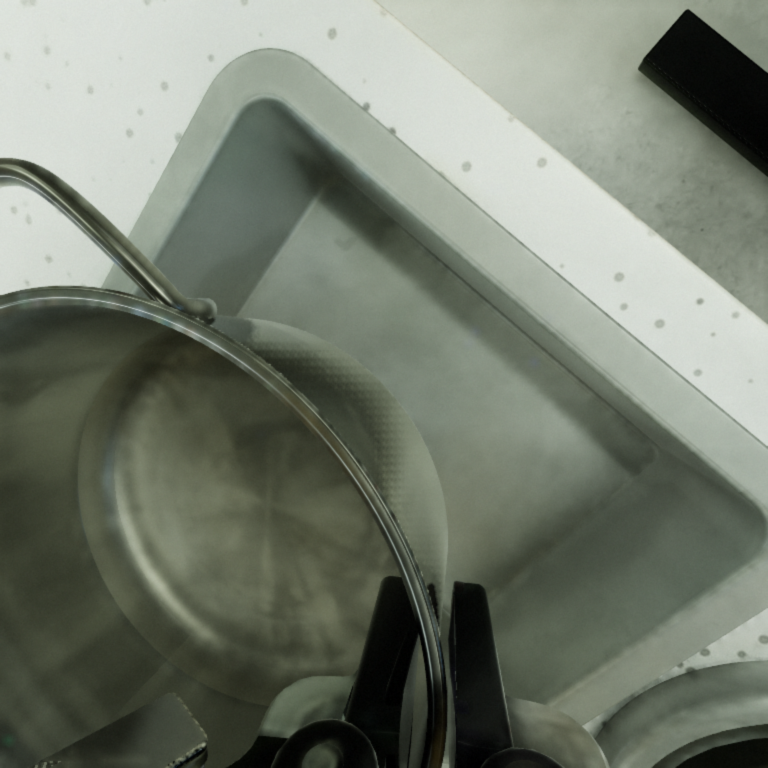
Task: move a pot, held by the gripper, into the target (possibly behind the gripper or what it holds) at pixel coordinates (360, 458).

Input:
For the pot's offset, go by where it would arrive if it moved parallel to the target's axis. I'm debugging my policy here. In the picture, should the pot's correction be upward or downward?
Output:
Upward

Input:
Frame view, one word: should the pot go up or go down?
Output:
up

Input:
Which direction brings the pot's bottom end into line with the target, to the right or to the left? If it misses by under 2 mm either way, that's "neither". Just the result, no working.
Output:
Right

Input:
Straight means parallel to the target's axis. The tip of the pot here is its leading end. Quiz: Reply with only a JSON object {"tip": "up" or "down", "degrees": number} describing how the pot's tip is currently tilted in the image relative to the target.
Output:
{"tip": "down", "degrees": 1.5}

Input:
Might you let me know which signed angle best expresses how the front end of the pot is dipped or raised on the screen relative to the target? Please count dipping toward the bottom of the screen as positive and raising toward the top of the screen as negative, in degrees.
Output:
+1.5°

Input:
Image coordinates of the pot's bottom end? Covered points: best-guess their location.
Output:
(268, 502)

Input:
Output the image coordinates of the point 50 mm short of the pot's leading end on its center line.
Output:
(148, 599)

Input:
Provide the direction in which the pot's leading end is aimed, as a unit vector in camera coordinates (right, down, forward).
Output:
[0.26, -0.16, 0.95]

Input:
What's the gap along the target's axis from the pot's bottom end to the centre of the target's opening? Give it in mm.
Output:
31.7 mm

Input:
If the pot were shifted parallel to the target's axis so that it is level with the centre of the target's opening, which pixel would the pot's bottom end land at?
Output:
(308, 466)

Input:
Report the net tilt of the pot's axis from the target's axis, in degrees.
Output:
1.6°
